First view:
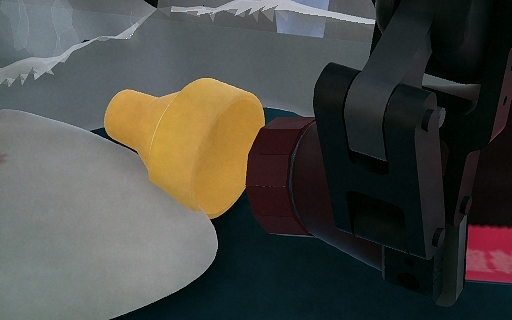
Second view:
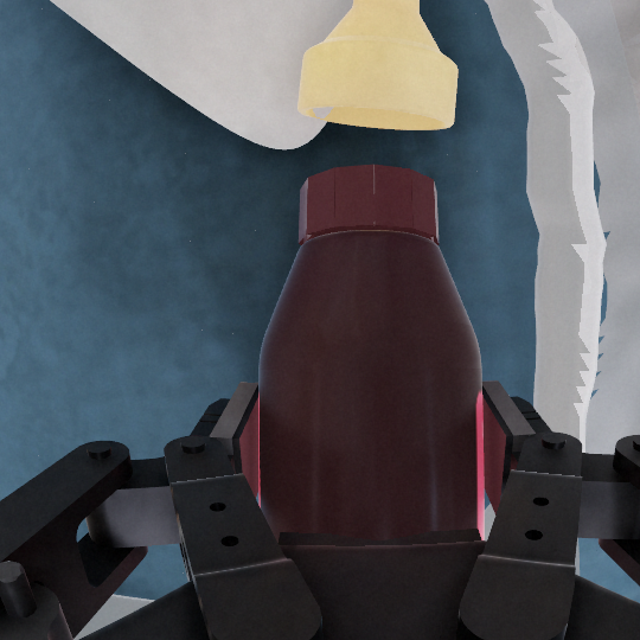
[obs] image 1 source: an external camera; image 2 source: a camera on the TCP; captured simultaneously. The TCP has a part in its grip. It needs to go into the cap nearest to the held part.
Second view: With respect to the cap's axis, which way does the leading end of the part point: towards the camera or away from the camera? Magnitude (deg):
20° away
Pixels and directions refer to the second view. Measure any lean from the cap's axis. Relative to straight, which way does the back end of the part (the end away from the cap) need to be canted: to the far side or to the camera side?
Far side
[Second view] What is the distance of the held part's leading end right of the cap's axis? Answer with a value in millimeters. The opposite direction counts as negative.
0.1
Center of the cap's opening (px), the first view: x=229, y=157
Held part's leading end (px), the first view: x=281, y=176
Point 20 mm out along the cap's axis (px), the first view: x=282, y=178
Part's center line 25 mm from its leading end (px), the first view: x=348, y=178
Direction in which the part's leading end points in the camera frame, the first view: [-0.80, -0.02, 0.60]
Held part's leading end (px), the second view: x=368, y=190
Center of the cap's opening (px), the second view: x=375, y=119
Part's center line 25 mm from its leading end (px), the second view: x=369, y=281
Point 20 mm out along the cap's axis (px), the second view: x=368, y=191
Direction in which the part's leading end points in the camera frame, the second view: [-0.01, -0.96, 0.29]
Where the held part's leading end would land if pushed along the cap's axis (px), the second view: x=375, y=118
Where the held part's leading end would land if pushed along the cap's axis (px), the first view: x=229, y=155
